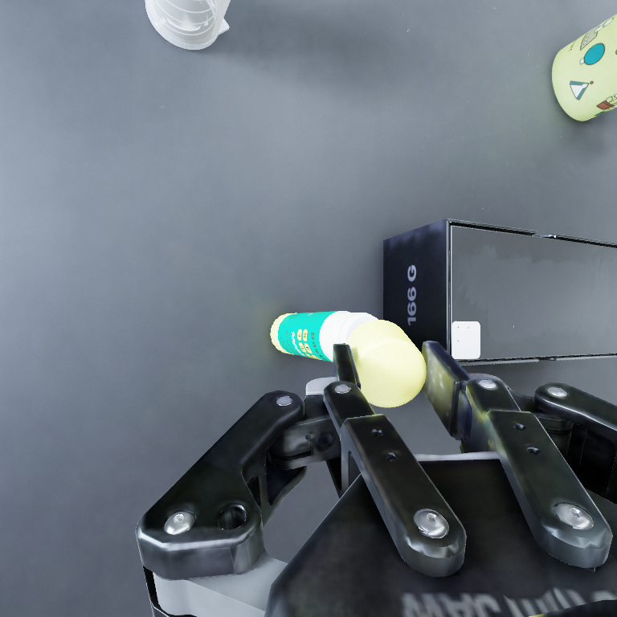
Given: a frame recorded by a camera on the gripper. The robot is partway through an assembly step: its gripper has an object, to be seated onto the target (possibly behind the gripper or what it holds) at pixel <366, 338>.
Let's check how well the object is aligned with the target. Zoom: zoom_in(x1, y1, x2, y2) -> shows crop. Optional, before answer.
zoom_in(320, 290, 450, 420)
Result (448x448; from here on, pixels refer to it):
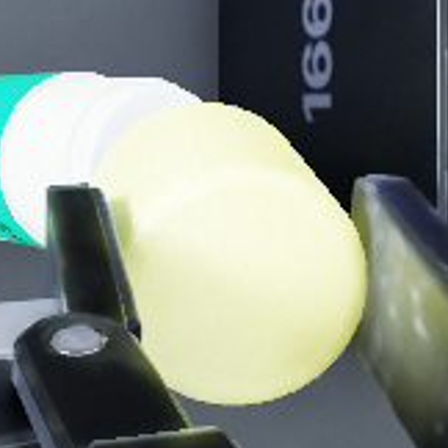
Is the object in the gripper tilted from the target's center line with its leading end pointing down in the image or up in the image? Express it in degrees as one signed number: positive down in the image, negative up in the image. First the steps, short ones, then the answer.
Leading end at [197, 209]
20 mm back along its center line: [226, 263]
If it were straight, that would be at [287, 219]
The difference has a component of 48.6 px down in the image
At about 8.06 px/mm, that's 48.6 / 8.06 = 6.0 mm
Its rear end leans asin(6.0 / 20) = 17° that way, so its leading end points up in the image
=> -17
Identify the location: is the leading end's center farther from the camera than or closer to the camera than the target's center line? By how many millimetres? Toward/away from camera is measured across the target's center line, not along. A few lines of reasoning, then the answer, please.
Leading end at [197, 209], target at [162, 168]
Gap along the axis ≈ 11.6 mm
Pushed straight on, it lands at [153, 204]
Its miss has a component of 5.8 px closer to the camera
Scale that way ≈ 5.84 px/mm
Offset = 5.8 / 5.84 = 1.0 mm
=> closer, 1.0 mm
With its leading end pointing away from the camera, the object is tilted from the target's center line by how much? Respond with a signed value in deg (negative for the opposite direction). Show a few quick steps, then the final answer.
Leading end at [197, 209]
20 mm back along its center line: [226, 263]
If it were straight, that would be at [287, 219]
The difference has a component of 46.6 px closer to the camera
At about 6.63 px/mm, that's 46.6 / 6.63 = 7.0 mm
Its rear end leans asin(7.0 / 20) = 20° that way, so its leading end points farther from the camera
=> 20
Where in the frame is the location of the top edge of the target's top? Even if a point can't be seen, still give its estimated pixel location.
[169, 83]
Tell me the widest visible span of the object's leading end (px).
224 px
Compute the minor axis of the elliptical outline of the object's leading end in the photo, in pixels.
208 px
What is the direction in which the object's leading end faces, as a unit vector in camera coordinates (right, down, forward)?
[-0.01, -0.23, 0.97]
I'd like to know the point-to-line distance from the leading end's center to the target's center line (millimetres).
5.5 mm
